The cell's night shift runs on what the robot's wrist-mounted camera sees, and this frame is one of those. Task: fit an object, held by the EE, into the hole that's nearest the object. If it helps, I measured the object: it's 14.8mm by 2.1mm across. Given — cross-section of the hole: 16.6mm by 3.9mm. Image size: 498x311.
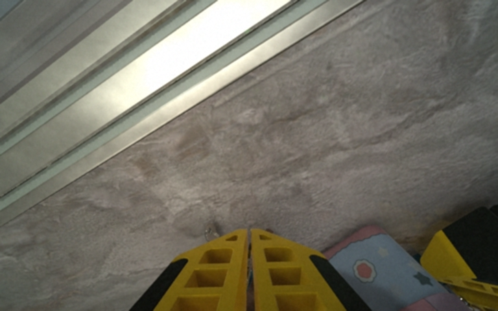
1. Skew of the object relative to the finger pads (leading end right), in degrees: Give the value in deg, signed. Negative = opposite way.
-6

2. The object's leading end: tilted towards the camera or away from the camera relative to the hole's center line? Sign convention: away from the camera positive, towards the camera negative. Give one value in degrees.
-1

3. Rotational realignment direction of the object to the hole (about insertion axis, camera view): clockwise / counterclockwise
clockwise

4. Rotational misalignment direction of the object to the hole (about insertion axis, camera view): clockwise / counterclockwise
counterclockwise

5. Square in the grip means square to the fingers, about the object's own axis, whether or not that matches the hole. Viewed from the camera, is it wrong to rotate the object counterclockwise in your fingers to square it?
No

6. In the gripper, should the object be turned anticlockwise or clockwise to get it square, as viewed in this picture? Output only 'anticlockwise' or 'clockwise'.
anticlockwise

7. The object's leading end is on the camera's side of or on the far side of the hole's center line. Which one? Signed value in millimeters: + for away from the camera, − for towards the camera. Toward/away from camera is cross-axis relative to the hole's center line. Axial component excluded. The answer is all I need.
-0.5

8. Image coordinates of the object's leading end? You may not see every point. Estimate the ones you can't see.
[247, 282]

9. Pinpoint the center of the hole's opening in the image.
[245, 284]

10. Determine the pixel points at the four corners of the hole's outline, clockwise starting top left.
[248, 271], [253, 274], [242, 300], [236, 297]

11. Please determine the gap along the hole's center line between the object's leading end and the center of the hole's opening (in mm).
2.9 mm

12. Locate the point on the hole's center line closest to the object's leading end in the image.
[246, 281]

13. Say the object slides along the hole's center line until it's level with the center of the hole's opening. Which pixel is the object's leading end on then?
[246, 286]
